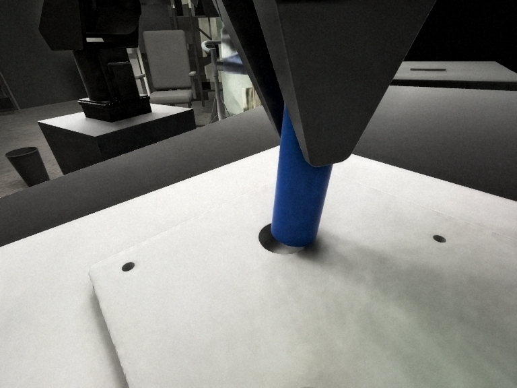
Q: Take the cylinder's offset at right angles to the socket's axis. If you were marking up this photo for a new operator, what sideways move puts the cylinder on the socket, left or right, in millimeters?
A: Left, 3.6 mm
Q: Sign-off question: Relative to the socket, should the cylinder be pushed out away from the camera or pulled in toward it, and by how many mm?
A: In toward the camera, 1.1 mm
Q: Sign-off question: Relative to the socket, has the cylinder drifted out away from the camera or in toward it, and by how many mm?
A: Out away from the camera, 1.1 mm
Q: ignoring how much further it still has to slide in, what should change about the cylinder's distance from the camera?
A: make it closer
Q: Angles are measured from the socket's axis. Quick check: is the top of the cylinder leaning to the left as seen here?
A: No.
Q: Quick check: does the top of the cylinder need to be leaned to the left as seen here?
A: Yes.
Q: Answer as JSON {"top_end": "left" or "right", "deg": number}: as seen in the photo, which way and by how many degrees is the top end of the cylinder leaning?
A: {"top_end": "right", "deg": 5.2}
